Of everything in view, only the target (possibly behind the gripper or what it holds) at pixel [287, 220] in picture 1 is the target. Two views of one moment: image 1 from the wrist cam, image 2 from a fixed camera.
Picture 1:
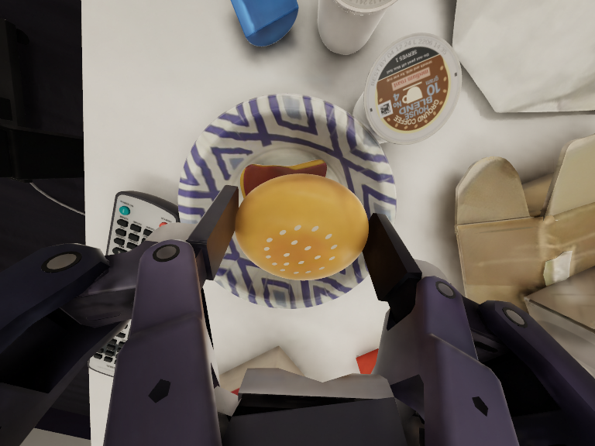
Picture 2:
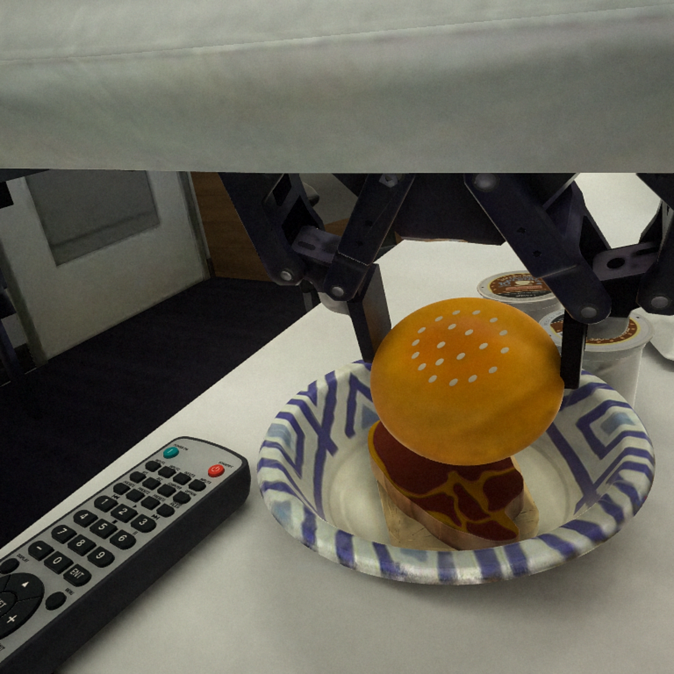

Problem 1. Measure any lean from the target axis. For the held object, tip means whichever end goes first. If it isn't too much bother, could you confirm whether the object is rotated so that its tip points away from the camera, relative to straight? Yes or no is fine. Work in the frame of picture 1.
No
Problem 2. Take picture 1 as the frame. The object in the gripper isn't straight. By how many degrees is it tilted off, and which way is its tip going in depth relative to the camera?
25.5°, tip toward the camera
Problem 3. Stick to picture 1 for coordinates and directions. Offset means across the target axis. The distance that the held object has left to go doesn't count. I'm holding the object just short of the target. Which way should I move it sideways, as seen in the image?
Left.
